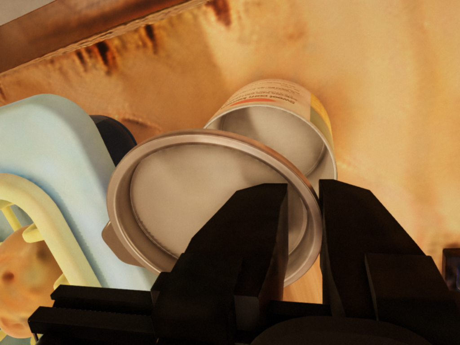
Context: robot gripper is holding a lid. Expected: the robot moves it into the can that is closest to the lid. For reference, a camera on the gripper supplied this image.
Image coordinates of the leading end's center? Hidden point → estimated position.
(217, 208)

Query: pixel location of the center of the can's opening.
(259, 177)

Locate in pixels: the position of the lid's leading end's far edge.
(196, 263)

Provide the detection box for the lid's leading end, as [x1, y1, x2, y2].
[131, 130, 309, 269]

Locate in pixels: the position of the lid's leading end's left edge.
(130, 180)

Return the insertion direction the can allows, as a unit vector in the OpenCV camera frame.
[0.20, -0.40, 0.89]

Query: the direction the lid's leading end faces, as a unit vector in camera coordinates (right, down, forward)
[0.18, -0.57, 0.80]

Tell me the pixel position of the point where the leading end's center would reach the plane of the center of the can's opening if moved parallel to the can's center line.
(240, 161)

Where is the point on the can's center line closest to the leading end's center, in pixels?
(242, 230)

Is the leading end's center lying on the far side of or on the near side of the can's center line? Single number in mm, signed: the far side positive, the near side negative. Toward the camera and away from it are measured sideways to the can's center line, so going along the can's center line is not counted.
-3.7

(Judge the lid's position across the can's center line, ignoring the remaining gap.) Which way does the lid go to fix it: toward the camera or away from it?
Away from the camera, 3.7 mm.

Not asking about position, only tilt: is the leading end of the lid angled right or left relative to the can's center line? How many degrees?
Left, 4.8°

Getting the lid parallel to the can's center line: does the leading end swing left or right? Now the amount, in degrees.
Right, 4.8°

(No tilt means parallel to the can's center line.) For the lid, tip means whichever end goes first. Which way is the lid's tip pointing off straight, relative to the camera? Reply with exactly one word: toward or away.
toward

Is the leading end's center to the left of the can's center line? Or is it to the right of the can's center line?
Left

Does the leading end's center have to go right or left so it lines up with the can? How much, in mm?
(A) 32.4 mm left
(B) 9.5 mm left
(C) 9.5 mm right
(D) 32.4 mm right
C

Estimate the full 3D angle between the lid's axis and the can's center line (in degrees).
11.3°
